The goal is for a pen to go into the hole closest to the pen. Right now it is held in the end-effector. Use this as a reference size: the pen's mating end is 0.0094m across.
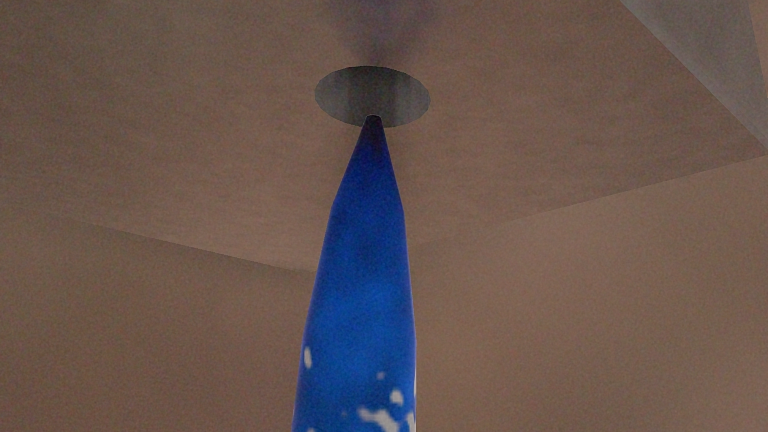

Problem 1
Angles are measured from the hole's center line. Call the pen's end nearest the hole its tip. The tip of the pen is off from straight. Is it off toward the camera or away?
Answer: toward

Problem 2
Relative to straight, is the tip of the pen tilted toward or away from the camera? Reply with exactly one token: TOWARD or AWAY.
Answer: TOWARD

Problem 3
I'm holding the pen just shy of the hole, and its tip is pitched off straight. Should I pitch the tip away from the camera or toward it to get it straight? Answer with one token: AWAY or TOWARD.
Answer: AWAY
